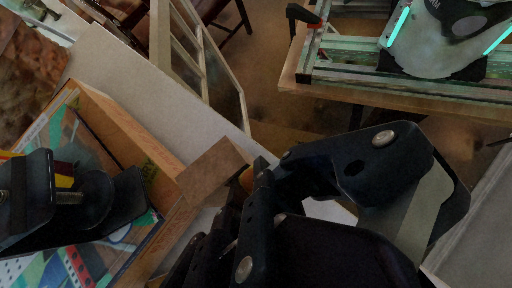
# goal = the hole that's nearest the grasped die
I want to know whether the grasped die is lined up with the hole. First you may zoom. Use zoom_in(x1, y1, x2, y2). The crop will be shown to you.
zoom_in(190, 120, 290, 220)
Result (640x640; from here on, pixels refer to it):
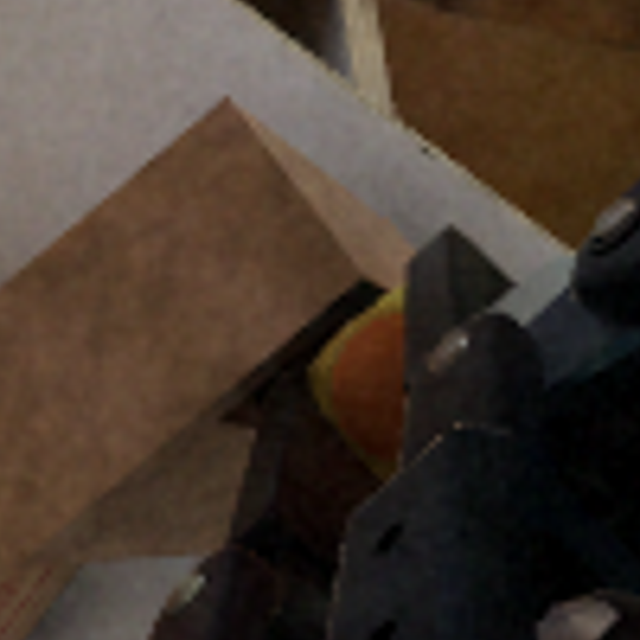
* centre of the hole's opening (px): [310, 376]
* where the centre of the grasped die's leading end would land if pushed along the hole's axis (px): [361, 314]
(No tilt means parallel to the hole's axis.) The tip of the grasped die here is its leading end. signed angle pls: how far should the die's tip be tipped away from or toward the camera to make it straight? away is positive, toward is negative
+7°
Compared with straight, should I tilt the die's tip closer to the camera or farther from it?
Farther from the camera.
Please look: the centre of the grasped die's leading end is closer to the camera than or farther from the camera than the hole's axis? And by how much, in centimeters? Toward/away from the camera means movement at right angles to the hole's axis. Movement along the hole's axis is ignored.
Can't tell exactly from this view: probably between 1.5 cm closer and 0.3 cm closer. A closer look or another angle would help.
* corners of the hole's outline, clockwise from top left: [215, 422], [346, 312], [394, 335], [277, 433]
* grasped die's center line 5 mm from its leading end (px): [395, 357]
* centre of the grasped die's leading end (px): [369, 325]
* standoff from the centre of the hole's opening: 0.2 cm
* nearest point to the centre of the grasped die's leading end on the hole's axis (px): [317, 387]
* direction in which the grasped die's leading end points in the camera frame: [-0.62, -0.74, 0.26]
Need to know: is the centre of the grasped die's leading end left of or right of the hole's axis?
right
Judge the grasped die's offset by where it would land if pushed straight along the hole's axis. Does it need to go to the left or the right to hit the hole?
left
